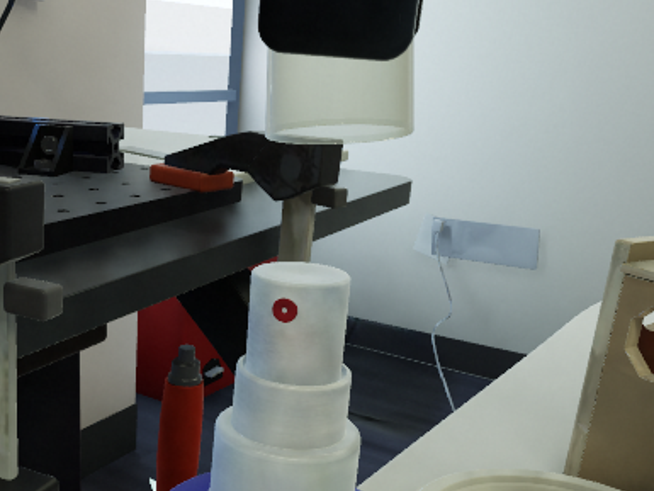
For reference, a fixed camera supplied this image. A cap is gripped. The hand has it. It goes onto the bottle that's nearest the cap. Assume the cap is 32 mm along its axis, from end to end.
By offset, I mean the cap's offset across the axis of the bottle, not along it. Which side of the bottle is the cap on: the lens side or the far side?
the far side
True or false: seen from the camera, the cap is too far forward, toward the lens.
False
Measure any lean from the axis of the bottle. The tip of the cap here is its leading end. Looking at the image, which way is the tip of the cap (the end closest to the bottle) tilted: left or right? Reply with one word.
right
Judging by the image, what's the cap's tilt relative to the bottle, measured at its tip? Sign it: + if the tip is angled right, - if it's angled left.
5°
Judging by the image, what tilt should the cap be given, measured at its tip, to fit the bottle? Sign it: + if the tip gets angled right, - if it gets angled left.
-5°
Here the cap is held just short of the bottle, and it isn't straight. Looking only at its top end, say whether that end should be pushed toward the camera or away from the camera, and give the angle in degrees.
Away from the camera, 3°
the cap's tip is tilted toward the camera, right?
no
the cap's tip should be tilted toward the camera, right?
yes
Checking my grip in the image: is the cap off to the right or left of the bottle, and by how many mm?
Right, 4 mm
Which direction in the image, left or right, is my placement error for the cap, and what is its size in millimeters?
Right, 4 mm
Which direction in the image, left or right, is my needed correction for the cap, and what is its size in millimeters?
Left, 4 mm
